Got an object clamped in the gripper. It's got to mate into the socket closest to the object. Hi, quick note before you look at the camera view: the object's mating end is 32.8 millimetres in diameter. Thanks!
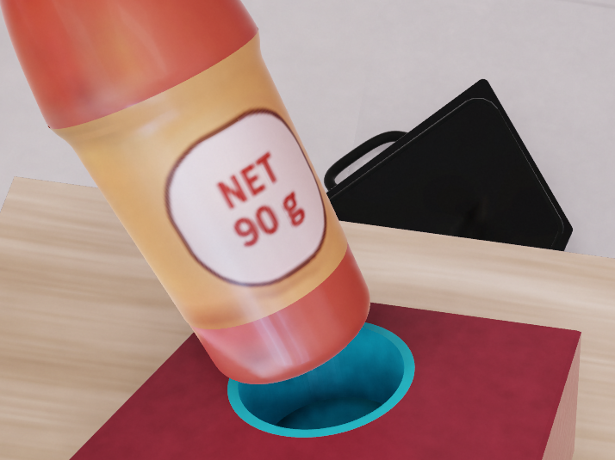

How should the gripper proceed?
Tilt the object's back end 15° to the right and 4° toward the viewer, pivoting on its leading end. Move the object 2.9 mm to the right. Then push it straight in.
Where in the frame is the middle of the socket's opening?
(321, 373)
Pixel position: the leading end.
(299, 337)
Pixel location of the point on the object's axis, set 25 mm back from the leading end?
(239, 227)
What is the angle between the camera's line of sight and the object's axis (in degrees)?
61
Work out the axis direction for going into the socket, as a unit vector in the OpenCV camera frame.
[0.08, 0.81, 0.58]
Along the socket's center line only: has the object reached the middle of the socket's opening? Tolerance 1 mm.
no
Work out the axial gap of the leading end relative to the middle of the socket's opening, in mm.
9.6
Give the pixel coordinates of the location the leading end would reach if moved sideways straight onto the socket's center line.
(314, 334)
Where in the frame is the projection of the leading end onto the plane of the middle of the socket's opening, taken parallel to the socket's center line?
(307, 375)
